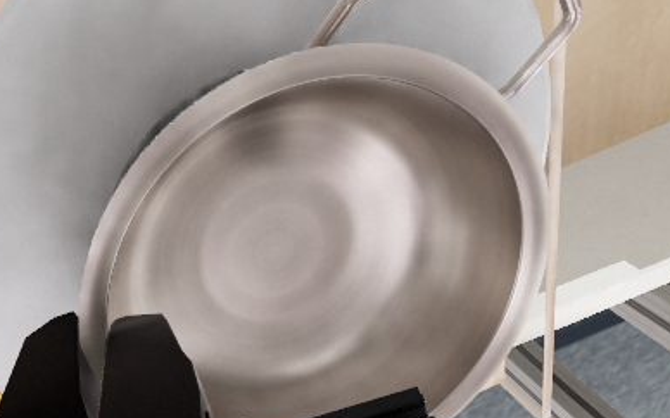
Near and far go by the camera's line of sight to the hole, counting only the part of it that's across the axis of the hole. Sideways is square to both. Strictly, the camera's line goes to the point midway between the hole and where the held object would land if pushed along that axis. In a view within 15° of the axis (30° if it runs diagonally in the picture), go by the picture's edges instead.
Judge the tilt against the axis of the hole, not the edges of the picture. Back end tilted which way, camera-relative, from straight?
Toward the camera.
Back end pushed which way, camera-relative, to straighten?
Away from the camera.
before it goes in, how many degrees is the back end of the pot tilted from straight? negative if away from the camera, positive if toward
+4.8°
